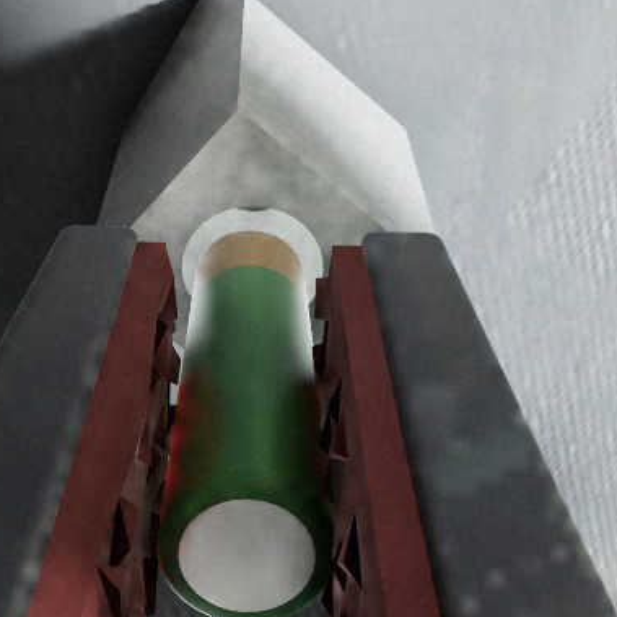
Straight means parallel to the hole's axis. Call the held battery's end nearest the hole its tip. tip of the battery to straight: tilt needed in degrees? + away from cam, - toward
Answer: -10°
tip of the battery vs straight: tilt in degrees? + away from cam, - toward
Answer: +10°
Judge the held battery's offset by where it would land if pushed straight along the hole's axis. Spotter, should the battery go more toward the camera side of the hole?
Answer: No
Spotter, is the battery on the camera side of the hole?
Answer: Yes
